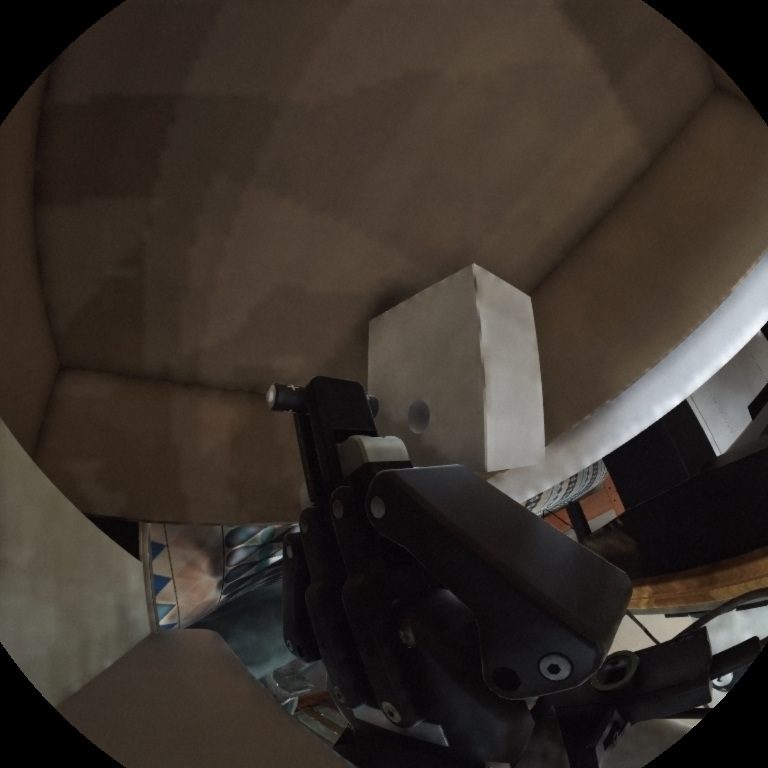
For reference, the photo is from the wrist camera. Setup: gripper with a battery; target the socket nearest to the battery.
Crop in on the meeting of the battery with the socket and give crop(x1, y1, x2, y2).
crop(340, 360, 440, 460)
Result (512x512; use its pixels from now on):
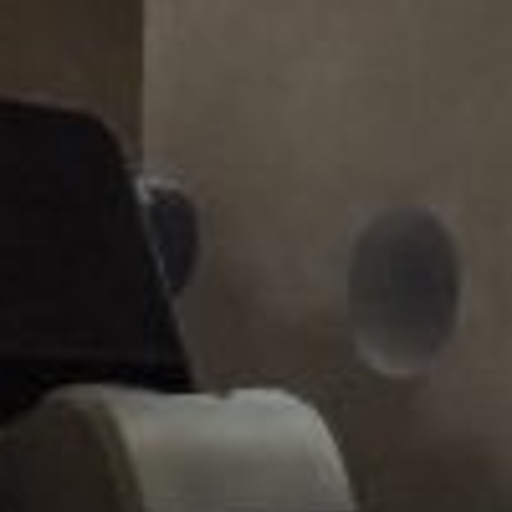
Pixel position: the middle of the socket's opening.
(400, 289)
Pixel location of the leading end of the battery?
(166, 245)
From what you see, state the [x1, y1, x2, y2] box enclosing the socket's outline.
[346, 203, 459, 376]
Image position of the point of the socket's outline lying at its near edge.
(459, 294)
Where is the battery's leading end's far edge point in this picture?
(130, 242)
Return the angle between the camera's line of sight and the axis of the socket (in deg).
49°
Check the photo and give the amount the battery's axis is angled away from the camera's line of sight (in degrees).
53°
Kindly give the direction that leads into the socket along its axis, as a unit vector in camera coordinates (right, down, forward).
[0.82, 0.12, 0.56]
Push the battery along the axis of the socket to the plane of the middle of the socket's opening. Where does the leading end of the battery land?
(300, 257)
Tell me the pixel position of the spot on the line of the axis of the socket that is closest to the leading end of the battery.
(261, 279)
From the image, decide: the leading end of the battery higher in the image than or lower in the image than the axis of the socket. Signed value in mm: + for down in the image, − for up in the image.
-1.9
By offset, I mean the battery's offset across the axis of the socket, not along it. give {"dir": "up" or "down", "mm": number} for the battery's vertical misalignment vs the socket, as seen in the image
{"dir": "up", "mm": 1.9}
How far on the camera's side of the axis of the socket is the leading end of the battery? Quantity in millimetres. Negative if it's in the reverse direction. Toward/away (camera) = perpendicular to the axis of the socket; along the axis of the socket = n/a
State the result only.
-13.0
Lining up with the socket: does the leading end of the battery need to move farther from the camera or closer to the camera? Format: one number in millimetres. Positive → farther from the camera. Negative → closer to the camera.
-13.0
